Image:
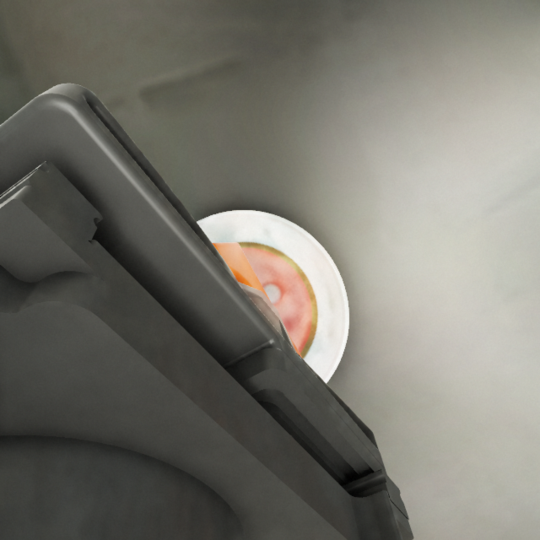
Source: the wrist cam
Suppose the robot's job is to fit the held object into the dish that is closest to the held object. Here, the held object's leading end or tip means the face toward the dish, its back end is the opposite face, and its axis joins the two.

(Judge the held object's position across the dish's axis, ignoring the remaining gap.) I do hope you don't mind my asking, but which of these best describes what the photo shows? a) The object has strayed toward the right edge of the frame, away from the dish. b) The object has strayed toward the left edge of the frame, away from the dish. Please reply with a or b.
a
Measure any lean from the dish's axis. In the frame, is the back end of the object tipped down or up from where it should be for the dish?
down
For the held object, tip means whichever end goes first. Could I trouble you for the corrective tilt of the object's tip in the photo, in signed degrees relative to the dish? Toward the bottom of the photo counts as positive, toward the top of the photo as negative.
+4°
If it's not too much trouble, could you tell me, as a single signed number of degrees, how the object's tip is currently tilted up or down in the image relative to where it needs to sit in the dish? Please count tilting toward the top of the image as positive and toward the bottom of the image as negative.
+4°
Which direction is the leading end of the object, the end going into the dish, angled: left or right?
right
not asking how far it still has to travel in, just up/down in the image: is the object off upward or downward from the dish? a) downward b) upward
a
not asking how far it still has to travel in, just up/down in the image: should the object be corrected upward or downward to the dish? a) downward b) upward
b
